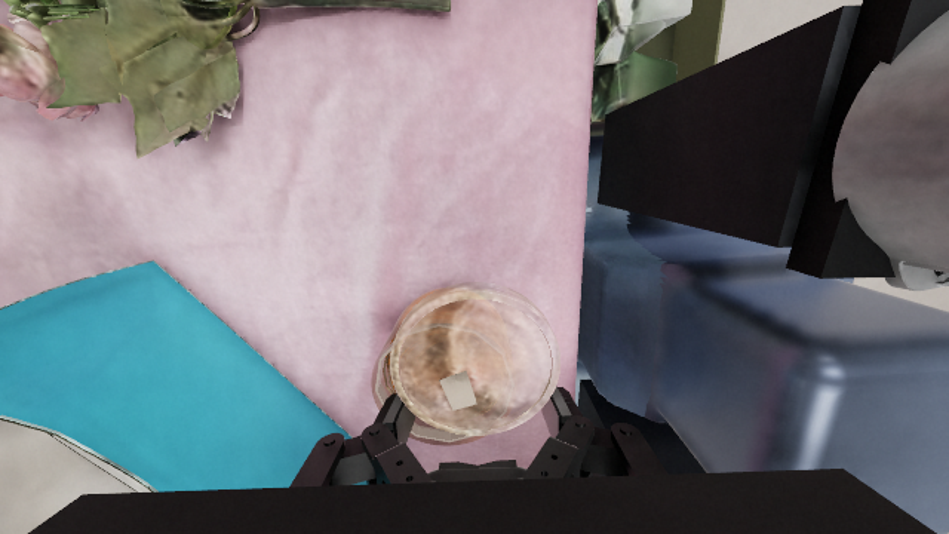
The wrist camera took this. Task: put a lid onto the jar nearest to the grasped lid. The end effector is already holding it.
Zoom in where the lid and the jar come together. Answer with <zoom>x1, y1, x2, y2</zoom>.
<zoom>300, 154, 680, 534</zoom>
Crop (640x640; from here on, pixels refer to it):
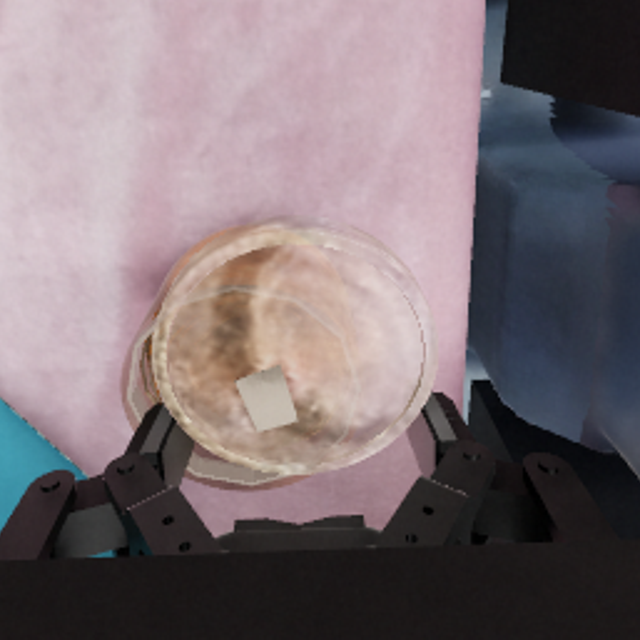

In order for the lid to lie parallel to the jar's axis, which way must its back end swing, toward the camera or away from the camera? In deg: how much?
toward, 0.6°

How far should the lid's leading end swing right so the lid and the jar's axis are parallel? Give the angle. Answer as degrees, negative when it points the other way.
0.8

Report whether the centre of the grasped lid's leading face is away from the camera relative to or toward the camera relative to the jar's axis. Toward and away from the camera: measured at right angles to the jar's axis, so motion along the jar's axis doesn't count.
toward

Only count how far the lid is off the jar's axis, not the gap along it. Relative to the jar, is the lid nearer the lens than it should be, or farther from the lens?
Nearer

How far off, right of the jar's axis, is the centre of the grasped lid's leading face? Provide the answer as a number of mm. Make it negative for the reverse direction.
16.0
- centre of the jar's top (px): [243, 392]
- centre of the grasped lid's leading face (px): [295, 342]
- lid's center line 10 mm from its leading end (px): [295, 361]
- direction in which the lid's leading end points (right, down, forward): [-0.01, -0.30, 0.95]
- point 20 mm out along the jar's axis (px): [236, 436]
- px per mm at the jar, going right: 2.9
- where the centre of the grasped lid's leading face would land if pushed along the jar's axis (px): [295, 336]
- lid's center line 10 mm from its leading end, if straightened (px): [295, 361]
